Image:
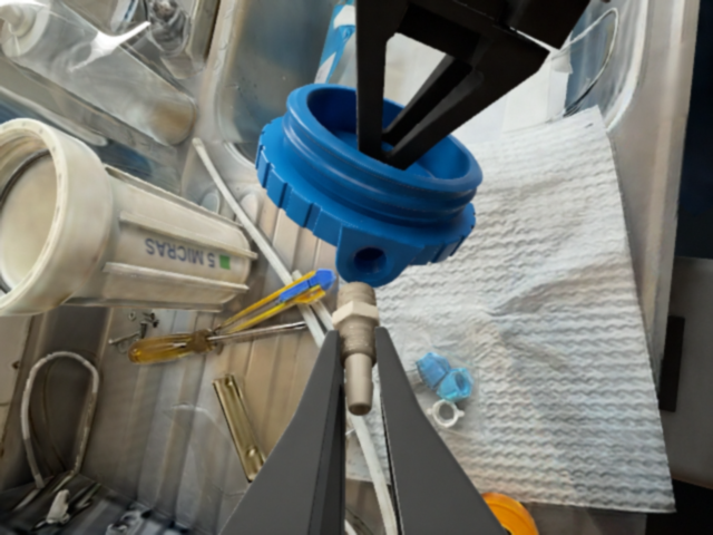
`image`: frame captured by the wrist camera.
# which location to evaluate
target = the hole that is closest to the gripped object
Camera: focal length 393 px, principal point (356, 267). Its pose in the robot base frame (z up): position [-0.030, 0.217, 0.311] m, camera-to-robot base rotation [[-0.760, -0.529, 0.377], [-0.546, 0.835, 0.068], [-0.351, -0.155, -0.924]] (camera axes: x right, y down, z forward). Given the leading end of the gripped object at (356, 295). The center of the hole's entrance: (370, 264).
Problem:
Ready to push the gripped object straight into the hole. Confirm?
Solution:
No. Tilt the gripped object's tail end 4 deg away from the camera, pivoting on its leading end. Shift the gripped object 6.0 mm right and 5.6 mm away from the camera. Then guide it straight in.
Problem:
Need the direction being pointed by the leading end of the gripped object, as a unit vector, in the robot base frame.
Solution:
[0.63, -0.44, -0.64]
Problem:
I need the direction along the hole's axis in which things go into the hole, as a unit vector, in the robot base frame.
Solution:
[0.66, -0.48, -0.58]
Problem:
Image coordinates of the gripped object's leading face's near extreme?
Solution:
(355, 280)
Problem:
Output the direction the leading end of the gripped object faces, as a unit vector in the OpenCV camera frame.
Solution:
[-0.02, -0.60, 0.80]
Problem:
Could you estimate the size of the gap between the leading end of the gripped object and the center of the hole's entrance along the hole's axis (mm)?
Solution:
22.5
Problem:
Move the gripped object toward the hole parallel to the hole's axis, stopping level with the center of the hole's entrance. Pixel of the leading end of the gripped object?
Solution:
(354, 254)
